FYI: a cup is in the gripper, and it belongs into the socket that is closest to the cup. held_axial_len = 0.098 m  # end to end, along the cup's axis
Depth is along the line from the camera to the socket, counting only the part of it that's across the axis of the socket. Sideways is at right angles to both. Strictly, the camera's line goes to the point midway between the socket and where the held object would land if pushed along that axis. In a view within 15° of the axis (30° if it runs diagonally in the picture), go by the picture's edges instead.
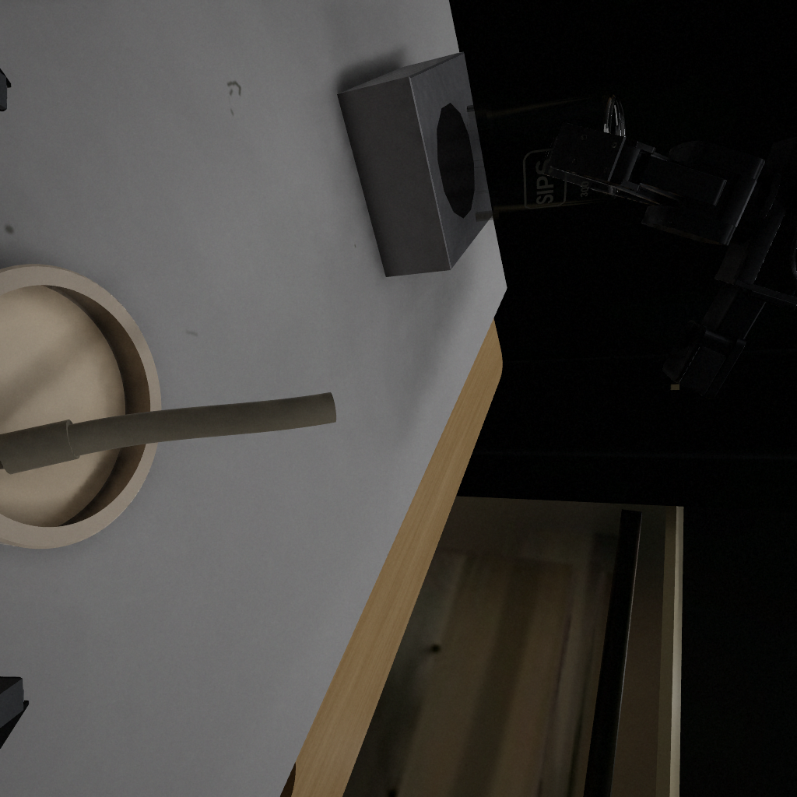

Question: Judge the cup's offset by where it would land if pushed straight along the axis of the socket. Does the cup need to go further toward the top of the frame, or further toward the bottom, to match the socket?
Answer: Further toward the top
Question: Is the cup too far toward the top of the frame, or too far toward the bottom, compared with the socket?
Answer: Too far toward the bottom
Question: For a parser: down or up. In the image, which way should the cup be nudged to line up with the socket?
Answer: up
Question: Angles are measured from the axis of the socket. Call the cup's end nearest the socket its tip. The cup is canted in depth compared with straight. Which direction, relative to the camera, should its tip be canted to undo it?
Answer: Away from the camera
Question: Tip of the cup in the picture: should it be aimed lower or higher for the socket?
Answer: lower
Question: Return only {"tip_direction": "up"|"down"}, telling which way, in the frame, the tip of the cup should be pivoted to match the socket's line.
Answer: {"tip_direction": "down"}
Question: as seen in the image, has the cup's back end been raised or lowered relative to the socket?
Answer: it's been lowered.
